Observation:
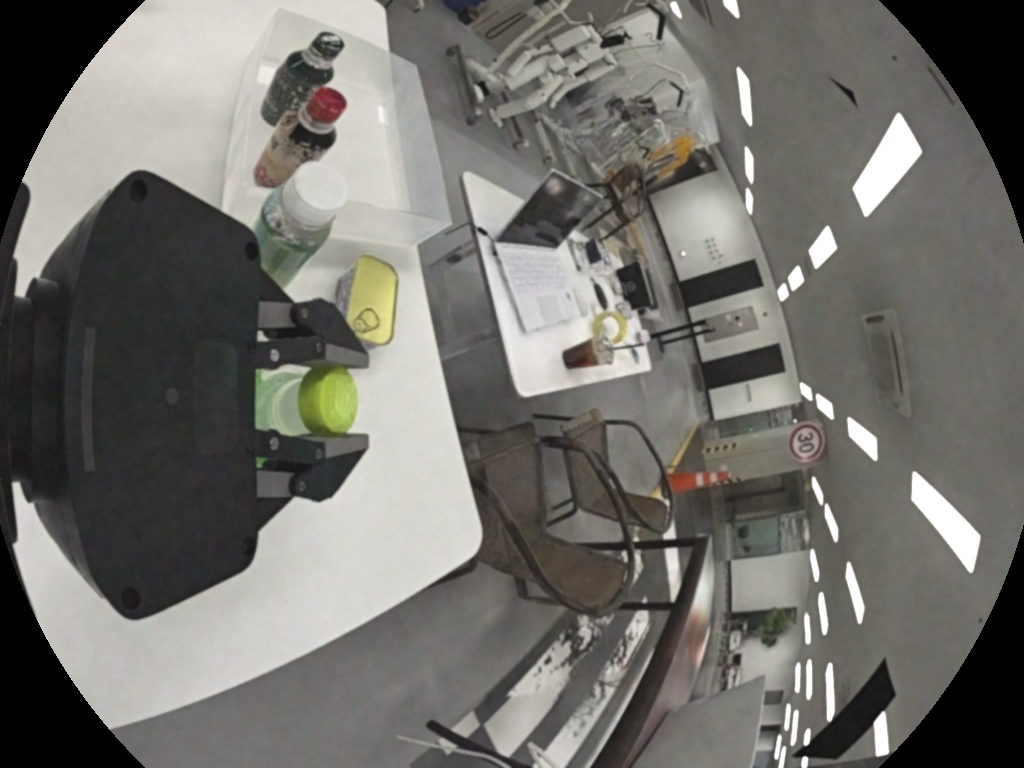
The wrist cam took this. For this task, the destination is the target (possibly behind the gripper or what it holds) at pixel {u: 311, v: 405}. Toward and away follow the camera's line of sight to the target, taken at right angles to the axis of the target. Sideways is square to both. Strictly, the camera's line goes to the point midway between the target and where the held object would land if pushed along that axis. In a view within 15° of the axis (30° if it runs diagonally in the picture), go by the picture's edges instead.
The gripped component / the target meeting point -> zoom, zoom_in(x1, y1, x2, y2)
zoom_in(270, 320, 400, 450)
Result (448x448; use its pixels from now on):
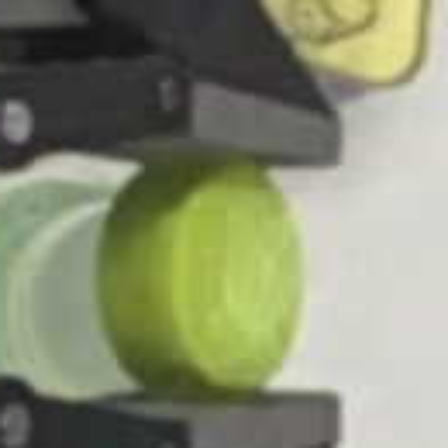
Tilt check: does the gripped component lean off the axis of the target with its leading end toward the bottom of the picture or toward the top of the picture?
up
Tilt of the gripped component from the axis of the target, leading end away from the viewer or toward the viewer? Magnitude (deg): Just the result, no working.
23° toward
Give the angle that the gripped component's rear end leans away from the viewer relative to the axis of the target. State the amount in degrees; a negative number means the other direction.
23
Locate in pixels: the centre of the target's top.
[142, 296]
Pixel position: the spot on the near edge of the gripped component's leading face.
[102, 330]
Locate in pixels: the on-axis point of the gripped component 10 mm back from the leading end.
[234, 277]
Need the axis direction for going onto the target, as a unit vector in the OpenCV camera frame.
[-0.79, 0.21, 0.57]
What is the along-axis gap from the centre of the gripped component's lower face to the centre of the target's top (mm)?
11.8
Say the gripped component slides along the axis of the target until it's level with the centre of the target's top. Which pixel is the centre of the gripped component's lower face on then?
[140, 294]
